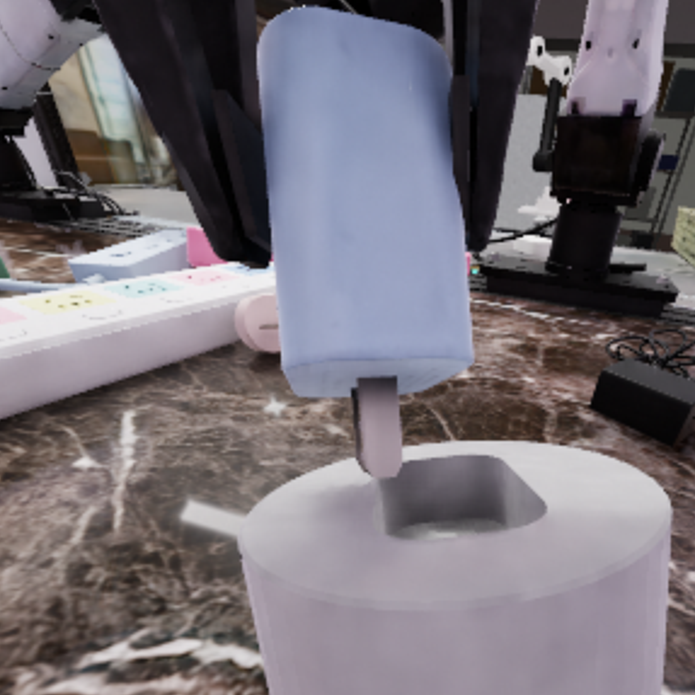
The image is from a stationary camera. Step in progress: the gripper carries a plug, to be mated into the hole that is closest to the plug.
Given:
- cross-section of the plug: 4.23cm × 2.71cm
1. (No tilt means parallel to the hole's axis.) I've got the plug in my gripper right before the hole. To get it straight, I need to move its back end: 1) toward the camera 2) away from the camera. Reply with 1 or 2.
1
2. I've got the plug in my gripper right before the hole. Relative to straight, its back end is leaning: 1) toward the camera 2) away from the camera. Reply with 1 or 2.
2
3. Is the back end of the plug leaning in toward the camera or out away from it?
away
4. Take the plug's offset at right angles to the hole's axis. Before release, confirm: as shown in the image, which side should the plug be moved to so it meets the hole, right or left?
Right
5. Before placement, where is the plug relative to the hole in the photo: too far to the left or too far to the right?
It's too far to the left.
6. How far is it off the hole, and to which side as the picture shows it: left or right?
13 mm to the left
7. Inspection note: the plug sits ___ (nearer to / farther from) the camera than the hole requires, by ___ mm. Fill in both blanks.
Nearer to, 8 mm
